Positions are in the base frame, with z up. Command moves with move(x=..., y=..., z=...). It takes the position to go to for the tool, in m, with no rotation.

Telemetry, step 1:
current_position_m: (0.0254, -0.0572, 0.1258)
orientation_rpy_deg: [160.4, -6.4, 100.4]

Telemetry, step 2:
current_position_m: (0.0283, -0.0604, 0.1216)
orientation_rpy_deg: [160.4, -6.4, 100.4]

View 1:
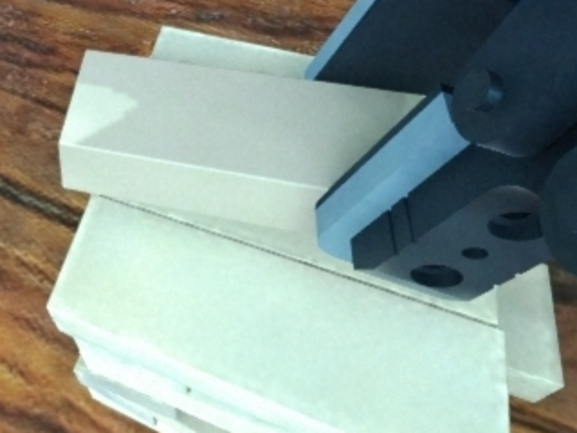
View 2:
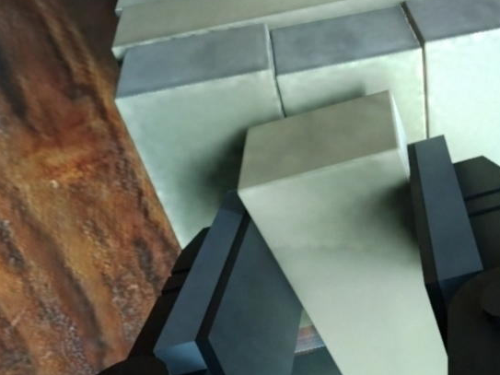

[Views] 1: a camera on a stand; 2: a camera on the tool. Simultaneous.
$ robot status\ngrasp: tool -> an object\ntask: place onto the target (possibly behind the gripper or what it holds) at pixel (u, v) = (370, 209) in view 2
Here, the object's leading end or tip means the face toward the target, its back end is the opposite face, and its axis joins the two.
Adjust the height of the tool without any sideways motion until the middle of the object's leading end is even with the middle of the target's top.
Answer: move(x=0.0283, y=-0.0604, z=0.1152)
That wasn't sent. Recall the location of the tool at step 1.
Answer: (0.0254, -0.0572, 0.1258)
